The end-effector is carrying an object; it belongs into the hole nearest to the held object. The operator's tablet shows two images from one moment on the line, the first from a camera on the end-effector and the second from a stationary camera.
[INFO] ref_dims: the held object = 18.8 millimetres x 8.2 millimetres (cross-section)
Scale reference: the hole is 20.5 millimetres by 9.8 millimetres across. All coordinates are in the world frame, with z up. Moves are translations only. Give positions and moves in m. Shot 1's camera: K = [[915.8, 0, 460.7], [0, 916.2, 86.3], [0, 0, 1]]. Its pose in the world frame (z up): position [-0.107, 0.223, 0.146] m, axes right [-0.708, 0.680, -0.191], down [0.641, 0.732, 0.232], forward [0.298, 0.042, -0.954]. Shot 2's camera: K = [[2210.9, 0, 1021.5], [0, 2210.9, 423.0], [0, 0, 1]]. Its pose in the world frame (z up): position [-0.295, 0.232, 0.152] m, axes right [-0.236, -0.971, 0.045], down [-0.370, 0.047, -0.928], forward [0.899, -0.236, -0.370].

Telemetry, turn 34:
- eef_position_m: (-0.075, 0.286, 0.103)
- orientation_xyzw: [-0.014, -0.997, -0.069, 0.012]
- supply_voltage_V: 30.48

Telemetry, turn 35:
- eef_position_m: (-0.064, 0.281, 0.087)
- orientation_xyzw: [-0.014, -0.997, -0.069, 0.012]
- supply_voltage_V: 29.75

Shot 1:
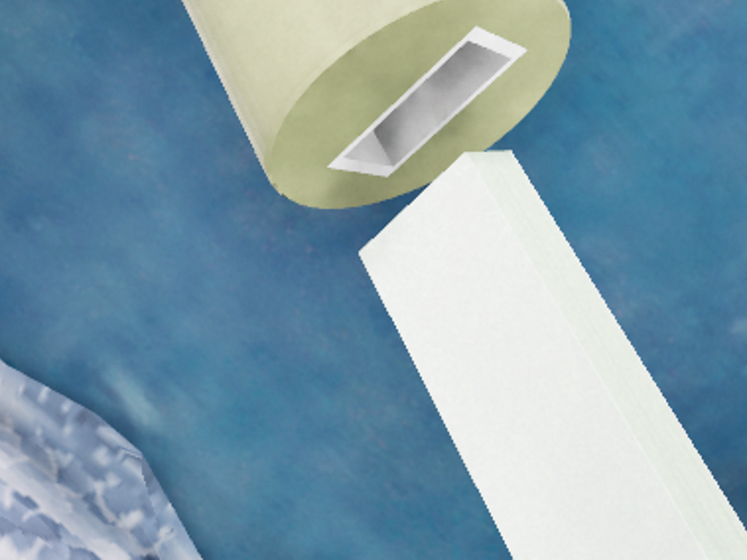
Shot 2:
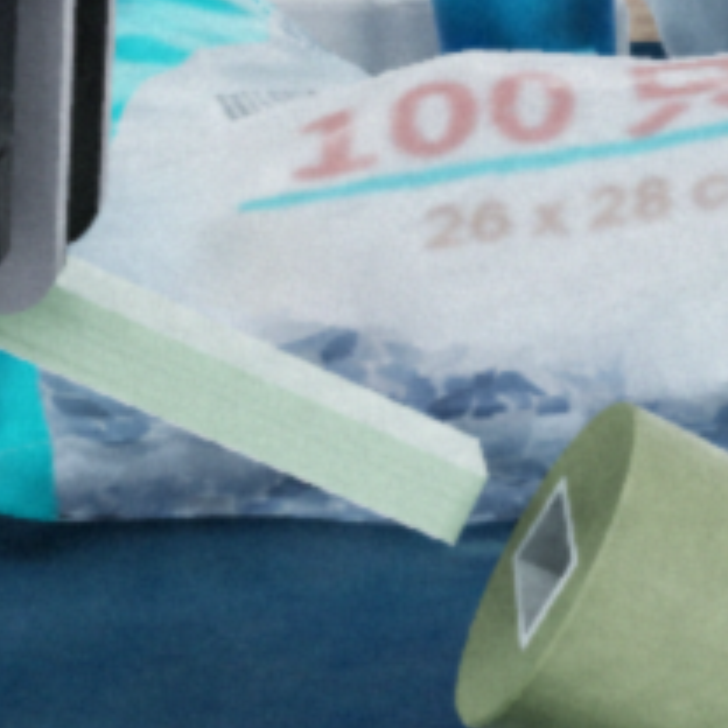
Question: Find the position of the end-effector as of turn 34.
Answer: (-0.075, 0.286, 0.103)
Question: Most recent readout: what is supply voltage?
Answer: 29.75 V
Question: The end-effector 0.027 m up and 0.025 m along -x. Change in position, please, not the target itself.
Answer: (-0.025, 0.000, 0.027)
